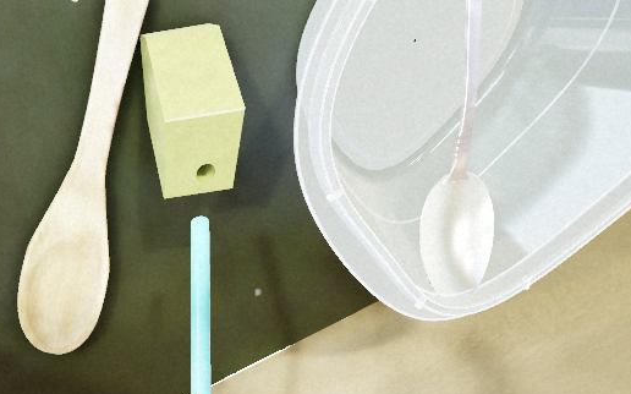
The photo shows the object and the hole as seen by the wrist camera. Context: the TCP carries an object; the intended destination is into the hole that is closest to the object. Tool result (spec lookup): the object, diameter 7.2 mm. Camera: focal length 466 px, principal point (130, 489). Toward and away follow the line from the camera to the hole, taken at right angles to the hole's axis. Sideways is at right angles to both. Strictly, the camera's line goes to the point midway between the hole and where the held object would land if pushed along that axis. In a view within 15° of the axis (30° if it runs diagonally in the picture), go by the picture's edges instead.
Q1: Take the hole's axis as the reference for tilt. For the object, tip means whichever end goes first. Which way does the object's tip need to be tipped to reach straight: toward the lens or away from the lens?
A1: Away from the lens, by 9.8°.
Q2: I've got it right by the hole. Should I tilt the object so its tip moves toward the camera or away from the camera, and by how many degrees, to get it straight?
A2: Tip away from the camera, 9.8°
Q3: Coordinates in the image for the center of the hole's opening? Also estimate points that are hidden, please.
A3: (205, 173)
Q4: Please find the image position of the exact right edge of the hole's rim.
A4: (215, 169)
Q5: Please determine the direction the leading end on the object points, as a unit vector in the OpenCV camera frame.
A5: [0.01, -0.99, 0.11]
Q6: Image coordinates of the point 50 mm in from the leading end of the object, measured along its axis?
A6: (200, 342)
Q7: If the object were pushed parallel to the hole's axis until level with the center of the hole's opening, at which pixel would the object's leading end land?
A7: (189, 177)
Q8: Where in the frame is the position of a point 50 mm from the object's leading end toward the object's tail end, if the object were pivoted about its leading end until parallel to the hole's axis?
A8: (224, 324)
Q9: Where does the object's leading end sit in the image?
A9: (199, 221)
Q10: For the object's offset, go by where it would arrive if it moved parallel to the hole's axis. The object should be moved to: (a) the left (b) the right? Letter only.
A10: b
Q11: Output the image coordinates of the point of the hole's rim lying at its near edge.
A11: (203, 164)
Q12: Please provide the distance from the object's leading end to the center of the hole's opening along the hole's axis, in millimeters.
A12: 24.2 mm
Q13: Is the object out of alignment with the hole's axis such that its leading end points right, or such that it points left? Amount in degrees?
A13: Right, 11.9°
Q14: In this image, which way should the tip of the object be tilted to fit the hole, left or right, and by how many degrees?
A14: Left, 11.9 degrees
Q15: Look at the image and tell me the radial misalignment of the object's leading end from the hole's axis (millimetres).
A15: 6.7 mm
